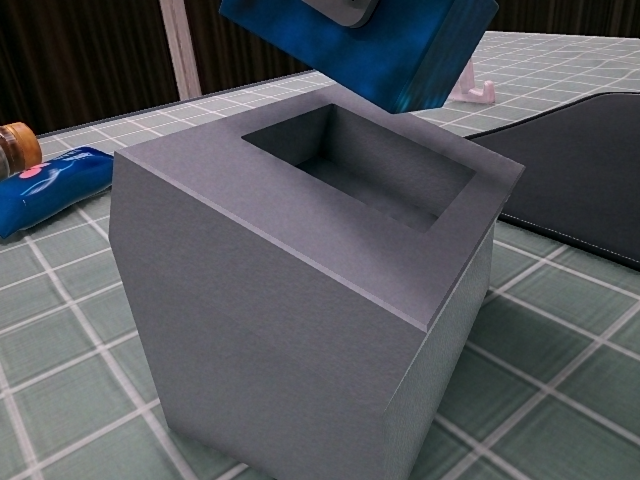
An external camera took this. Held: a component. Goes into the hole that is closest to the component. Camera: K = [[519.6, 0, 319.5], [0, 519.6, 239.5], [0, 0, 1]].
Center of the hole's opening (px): (369, 156)
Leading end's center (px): (342, 65)
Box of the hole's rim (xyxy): [238, 102, 477, 234]
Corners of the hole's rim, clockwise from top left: (238, 137), (332, 102), (477, 171), (424, 234)
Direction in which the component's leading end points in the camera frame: [-0.42, 0.80, 0.43]
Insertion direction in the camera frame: [-0.27, 0.80, 0.54]
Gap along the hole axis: 22.4 mm
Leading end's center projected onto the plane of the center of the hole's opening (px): (323, 126)

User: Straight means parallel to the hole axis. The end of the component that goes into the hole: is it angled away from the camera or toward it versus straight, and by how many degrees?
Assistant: Toward the camera, 6°

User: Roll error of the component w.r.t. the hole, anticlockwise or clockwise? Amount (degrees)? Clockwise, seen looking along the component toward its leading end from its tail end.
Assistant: 0 degrees

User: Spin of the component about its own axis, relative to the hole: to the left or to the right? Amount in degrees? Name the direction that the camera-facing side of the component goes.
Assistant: 0 degrees

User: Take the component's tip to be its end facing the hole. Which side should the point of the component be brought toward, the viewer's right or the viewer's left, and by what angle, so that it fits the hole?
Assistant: The viewer's right, 8°

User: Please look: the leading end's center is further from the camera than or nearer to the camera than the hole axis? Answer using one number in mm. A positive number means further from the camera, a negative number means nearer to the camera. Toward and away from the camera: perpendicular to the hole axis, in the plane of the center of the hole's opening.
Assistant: +12.9

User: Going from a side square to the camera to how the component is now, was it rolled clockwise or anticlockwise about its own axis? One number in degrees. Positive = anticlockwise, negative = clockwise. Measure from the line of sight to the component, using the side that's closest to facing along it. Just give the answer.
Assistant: -21
